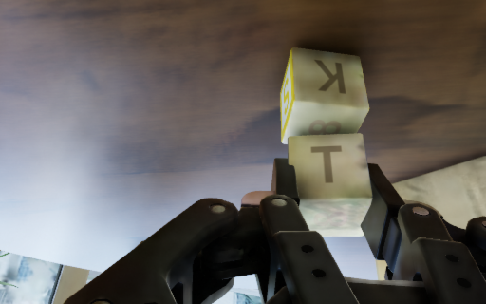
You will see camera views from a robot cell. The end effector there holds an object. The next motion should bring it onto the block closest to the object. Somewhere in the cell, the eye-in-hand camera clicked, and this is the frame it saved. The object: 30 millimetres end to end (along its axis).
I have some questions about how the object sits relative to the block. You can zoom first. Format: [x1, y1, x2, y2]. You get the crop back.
[220, 60, 400, 240]
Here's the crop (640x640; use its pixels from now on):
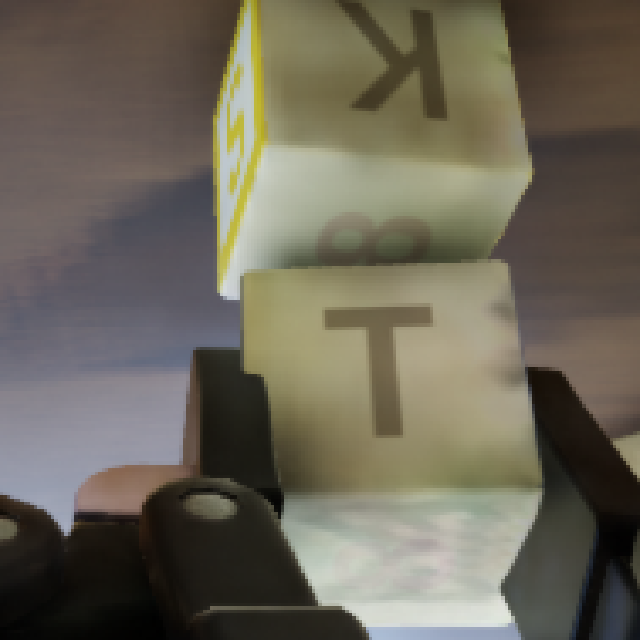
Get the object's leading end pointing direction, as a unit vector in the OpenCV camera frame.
[0.05, -0.78, 0.62]
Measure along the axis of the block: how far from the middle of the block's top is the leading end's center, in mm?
2.7 mm
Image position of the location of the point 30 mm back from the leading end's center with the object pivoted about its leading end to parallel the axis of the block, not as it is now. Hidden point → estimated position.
(384, 569)
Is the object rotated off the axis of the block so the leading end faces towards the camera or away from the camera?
away
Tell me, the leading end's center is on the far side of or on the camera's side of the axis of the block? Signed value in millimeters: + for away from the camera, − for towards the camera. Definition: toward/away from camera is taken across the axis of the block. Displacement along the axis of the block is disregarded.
16.2
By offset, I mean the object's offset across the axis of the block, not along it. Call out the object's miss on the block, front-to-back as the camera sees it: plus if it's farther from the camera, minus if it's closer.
+16.2 mm
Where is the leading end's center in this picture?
(368, 342)
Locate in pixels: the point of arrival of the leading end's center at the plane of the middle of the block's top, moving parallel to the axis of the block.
(367, 324)
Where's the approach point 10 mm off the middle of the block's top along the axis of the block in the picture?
(371, 314)
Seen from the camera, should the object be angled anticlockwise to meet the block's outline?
No
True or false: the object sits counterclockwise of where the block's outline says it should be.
True.
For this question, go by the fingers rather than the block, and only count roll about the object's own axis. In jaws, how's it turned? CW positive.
-9°
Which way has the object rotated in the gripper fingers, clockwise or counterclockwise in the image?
Counterclockwise
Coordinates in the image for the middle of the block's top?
(366, 242)
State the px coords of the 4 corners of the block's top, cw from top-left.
(264, 142), (539, 171), (454, 328), (214, 304)
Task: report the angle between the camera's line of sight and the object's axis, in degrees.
52°
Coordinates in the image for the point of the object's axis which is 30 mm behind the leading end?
(386, 561)
